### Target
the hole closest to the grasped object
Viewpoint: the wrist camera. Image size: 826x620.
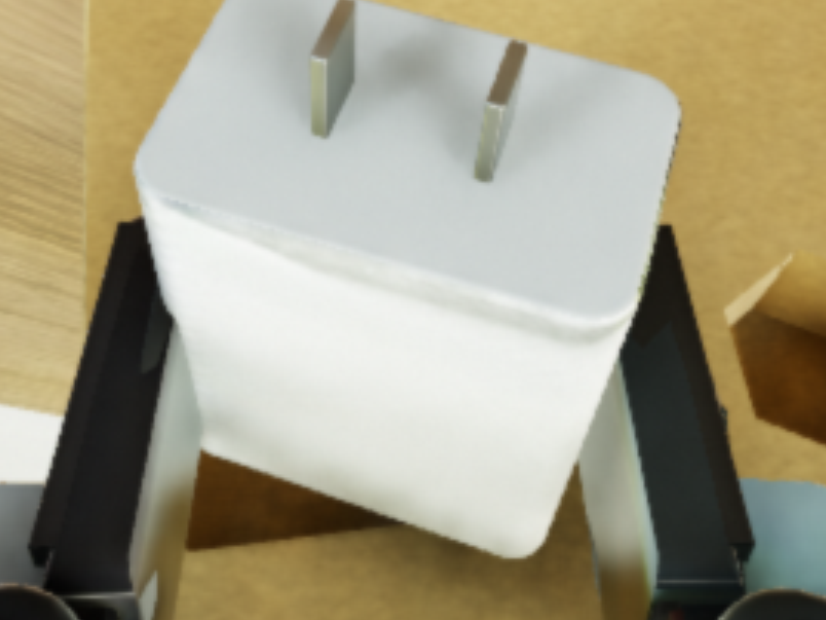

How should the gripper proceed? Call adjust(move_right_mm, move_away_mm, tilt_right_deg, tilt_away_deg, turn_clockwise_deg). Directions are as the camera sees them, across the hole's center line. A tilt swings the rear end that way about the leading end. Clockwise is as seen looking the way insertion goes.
adjust(-5.9, 0.5, 0, -7, -27)
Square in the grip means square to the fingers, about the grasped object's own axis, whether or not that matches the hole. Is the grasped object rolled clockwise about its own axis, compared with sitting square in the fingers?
yes
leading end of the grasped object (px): [392, 402]
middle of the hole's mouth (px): [337, 410]
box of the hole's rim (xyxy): [153, 282, 535, 556]
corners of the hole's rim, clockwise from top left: [153, 319], [493, 282], [535, 507], [159, 556]
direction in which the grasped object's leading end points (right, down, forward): [-0.03, 0.61, 0.79]
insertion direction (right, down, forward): [-0.04, 0.51, 0.86]
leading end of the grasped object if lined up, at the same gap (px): [337, 397]
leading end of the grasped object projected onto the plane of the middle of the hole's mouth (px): [390, 415]
